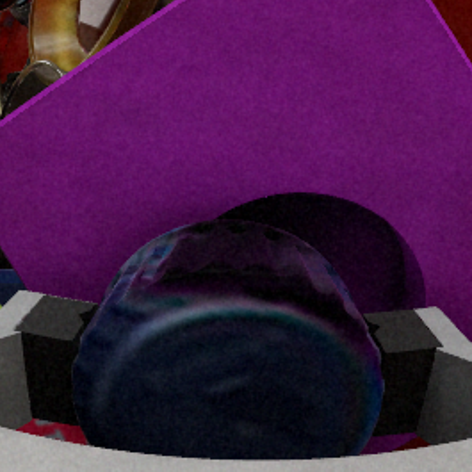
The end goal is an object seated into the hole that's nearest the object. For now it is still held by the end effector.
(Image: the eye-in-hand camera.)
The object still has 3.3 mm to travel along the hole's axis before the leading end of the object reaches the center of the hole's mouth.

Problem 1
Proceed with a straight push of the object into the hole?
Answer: No. Swing the object's tail end 5° left and 4° away from the camera, pivoting on its leading end. Shift the object 13 mm right and 4 mm towards the camera. Then slide it straight in.
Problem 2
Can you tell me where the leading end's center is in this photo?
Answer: [227, 340]
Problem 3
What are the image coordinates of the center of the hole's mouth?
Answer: [295, 319]
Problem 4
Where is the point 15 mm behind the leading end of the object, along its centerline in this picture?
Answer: [227, 377]
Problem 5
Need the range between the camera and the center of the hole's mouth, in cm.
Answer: 10.0 cm
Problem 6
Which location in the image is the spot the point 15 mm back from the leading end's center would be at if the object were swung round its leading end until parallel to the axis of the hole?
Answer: [219, 382]
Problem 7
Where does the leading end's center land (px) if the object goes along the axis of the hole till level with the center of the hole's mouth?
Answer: [228, 332]
